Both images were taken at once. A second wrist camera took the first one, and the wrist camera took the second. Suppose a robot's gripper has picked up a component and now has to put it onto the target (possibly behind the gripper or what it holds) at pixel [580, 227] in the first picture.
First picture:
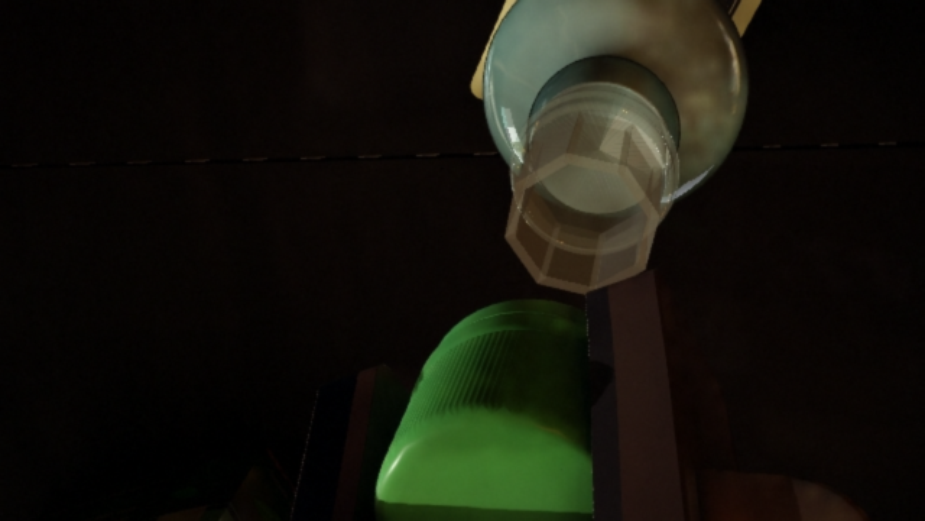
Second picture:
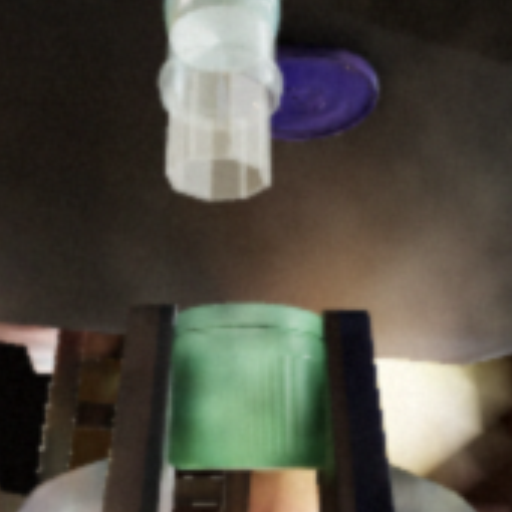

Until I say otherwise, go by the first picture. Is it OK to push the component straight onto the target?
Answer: No. Move the component 8.6 mm closer to the camera. Then push it straight on.
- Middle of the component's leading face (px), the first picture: (537,400)
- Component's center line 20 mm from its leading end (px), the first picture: (509,514)
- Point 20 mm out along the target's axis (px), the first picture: (564,293)
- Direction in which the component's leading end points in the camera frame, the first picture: [0.19, -0.40, 0.90]
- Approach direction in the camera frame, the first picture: [0.20, -0.41, 0.89]
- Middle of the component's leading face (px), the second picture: (247,321)
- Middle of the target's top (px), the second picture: (219,179)
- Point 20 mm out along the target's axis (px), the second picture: (217,278)
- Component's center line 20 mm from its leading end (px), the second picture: (246,450)
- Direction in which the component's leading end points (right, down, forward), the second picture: [0.01, -0.92, 0.39]
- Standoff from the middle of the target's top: 29.5 mm
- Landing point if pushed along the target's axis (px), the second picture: (247,163)
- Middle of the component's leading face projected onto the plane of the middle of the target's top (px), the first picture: (565,284)
